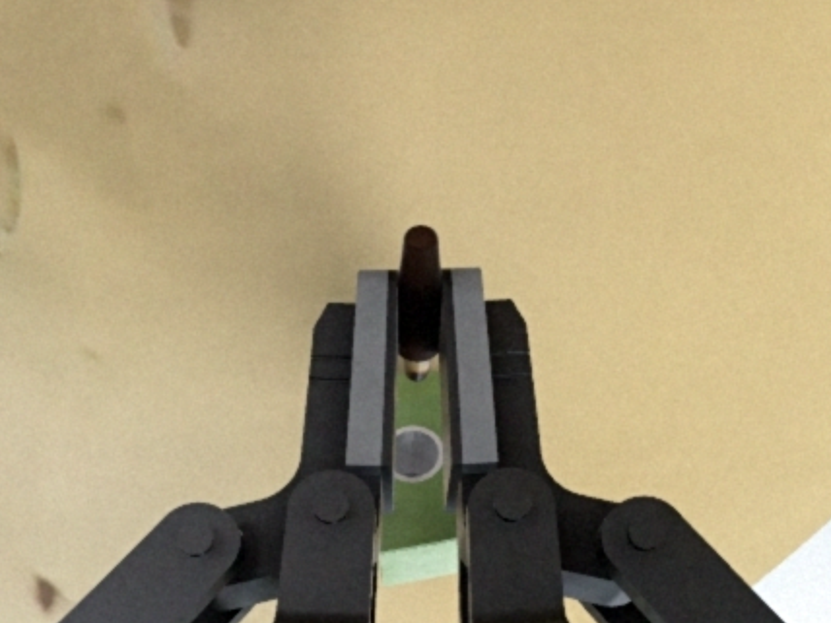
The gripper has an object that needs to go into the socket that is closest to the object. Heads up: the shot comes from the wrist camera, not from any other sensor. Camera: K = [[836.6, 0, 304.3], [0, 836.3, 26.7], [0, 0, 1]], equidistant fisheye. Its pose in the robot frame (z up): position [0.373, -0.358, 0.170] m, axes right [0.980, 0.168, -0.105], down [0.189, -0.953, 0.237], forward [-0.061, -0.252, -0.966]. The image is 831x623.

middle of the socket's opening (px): (412, 453)
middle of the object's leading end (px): (417, 370)
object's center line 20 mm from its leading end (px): (418, 316)
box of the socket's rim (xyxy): [386, 430, 438, 477]
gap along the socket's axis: 24.1 mm
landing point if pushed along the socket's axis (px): (415, 421)
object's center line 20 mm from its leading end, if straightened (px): (418, 317)
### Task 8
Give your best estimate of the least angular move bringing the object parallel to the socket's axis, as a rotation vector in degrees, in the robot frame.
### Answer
[1, 0, 0]
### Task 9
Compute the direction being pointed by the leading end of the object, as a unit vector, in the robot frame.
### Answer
[0.20, -0.90, -0.39]
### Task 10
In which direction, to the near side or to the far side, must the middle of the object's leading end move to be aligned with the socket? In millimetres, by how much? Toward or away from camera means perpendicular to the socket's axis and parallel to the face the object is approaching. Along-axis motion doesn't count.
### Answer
7.9 mm to the near side
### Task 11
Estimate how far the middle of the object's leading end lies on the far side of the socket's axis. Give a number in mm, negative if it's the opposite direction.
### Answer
7.9
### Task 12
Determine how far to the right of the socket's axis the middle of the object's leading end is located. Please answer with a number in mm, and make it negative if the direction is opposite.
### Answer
0.3
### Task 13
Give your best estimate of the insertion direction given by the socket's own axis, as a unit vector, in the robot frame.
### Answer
[0.20, -0.89, -0.41]
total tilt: 0.8 degrees
